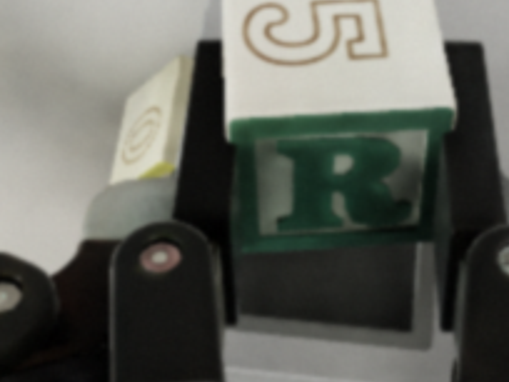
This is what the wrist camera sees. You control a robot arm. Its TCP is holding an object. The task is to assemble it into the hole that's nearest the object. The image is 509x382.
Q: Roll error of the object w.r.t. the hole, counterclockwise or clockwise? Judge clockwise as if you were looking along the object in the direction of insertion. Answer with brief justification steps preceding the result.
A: Across its leading end, its midline runs from (232, 176) to (426, 166)
Matched to the hole, that would run from (233, 163) to (426, 179)
So it's rolled about 10° counterclockwise
Final answer: Counterclockwise
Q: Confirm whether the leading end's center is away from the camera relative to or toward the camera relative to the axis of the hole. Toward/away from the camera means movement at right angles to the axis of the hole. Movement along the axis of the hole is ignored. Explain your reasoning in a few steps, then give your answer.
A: Leading end at (329, 171), hole at (328, 235)
Gap along the axis ≈ 19.6 mm
Pushed straight in, it lands at (329, 225)
Its miss has a component of 10.4 px away from the camera
Scale that way ≈ 5.39 px/mm
Offset = 10.4 / 5.39 = 1.9 mm
Final answer: Away
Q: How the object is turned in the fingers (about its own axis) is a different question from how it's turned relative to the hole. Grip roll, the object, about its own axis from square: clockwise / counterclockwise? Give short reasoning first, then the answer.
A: Across its leading end, its midline runs from (232, 176) to (426, 166)
Square in the fingers, that would run from (232, 169) to (426, 173)
So it's rolled about 5° counterclockwise
Final answer: Counterclockwise
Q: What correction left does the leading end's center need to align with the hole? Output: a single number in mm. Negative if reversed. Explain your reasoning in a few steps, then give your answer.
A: Leading end at (329, 171), hole at (328, 235)
Gap along the axis ≈ 19.6 mm
Pushed straight in, it lands at (329, 225)
Its miss has a component of 1.0 px right
Scale that way ≈ 5.88 px/mm
Offset = 1.0 / 5.88 = 0.2 mm
Final answer: 0.2
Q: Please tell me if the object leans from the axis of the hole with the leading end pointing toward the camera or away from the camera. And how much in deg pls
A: Toward, 12°
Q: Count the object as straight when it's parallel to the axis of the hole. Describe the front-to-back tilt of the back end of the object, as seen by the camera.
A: Leaning away from the camera
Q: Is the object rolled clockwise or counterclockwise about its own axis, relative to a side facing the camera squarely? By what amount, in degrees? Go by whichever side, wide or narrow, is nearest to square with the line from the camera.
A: Counterclockwise, 5°
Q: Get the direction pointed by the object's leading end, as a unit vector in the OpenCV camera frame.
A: [0.03, 0.71, 0.70]
